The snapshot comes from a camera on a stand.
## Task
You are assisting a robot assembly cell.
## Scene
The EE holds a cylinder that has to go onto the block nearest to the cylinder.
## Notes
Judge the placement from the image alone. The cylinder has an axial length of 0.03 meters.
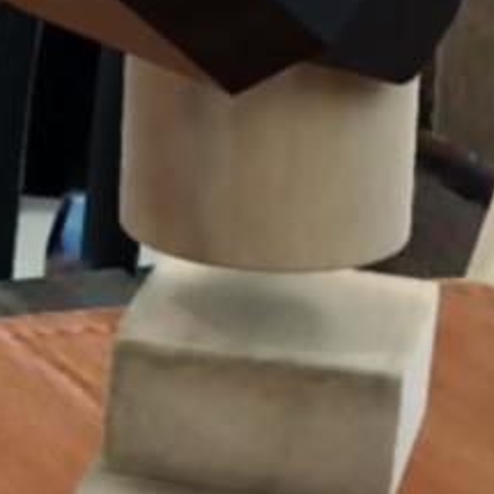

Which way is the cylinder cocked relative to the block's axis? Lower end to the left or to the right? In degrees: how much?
Right, 2°
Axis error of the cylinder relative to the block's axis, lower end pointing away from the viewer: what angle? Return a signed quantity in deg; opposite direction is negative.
-1
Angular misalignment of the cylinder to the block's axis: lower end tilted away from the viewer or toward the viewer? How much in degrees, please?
Toward, 1°
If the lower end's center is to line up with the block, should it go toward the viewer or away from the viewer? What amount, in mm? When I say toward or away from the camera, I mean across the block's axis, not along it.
Away, 1 mm
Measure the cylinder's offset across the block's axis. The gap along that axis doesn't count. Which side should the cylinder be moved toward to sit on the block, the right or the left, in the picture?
right
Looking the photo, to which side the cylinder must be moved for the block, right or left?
Right
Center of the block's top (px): (280, 305)
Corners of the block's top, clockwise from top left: (167, 240), (441, 280), (404, 376), (108, 331)
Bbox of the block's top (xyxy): [108, 240, 441, 376]
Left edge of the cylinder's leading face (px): (119, 219)
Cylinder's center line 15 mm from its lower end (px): (272, 84)
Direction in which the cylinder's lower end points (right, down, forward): [-0.05, 0.97, 0.25]
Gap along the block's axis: 8 mm
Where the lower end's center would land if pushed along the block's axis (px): (256, 306)
